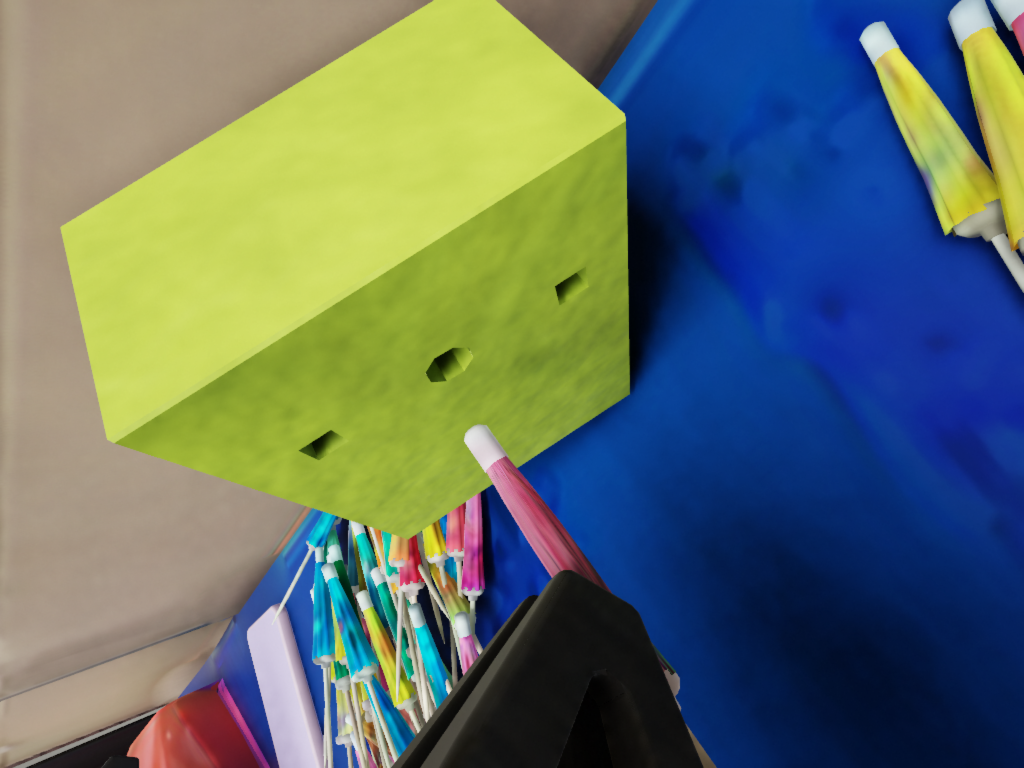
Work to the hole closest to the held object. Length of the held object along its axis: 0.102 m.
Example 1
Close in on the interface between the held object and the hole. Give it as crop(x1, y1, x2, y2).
crop(340, 310, 590, 560)
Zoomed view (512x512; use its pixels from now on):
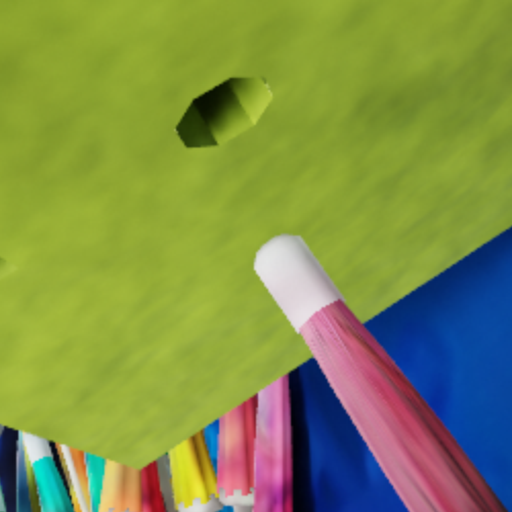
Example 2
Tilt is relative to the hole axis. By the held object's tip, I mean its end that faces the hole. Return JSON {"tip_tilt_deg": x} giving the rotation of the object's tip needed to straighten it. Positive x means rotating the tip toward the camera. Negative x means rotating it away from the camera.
{"tip_tilt_deg": -5}
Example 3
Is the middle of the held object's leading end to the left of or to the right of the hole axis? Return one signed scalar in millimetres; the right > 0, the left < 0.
-2.6
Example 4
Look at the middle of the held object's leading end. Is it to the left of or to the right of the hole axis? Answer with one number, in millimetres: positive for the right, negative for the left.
-2.6
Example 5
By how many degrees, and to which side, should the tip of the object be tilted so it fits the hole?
3° to the right
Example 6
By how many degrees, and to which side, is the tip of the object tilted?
3° to the left
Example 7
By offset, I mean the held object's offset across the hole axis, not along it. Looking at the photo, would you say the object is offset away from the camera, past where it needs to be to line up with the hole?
Yes
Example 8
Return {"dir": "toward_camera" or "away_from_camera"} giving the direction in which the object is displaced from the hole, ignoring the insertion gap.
{"dir": "away_from_camera"}
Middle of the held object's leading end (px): (271, 244)
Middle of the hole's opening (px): (225, 112)
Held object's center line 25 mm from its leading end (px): (433, 477)
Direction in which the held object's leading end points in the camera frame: [-0.57, -0.75, 0.35]
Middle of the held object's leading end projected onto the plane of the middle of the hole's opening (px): (221, 160)
